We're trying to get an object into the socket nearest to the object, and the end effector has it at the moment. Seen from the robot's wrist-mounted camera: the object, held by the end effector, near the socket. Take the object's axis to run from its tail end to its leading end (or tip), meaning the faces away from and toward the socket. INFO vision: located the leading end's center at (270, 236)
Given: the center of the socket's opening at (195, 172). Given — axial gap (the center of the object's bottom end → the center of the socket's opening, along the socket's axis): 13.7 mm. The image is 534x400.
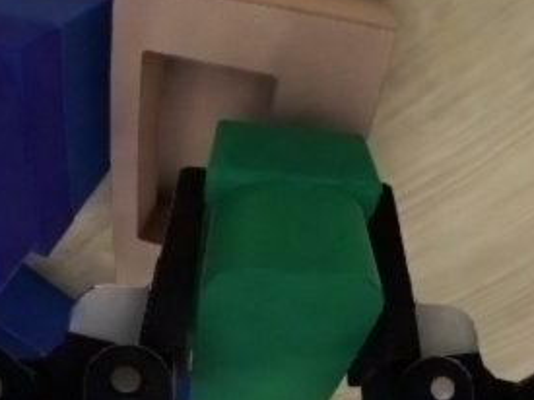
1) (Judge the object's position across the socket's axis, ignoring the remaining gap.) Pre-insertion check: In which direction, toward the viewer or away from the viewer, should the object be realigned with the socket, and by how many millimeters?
Toward the viewer, 2 mm

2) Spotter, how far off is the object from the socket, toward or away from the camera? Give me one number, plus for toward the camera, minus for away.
-2 mm

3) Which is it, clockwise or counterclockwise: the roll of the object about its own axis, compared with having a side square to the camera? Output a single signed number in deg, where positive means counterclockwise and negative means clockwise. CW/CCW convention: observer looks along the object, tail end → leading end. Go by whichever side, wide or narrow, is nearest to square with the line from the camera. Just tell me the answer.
-9

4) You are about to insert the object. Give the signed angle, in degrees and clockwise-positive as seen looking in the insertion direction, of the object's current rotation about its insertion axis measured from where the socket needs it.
-2°

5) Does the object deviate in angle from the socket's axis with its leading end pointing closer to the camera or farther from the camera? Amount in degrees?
2° farther

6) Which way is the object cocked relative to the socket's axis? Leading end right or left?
left

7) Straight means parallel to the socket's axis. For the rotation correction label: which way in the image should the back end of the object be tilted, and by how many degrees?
Left, 7°

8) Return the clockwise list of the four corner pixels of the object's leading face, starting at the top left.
(216, 117), (365, 133), (307, 315), (198, 305)

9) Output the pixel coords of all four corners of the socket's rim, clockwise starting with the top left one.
(141, 48), (277, 75), (239, 264), (136, 238)

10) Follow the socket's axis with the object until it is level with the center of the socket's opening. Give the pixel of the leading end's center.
(276, 202)
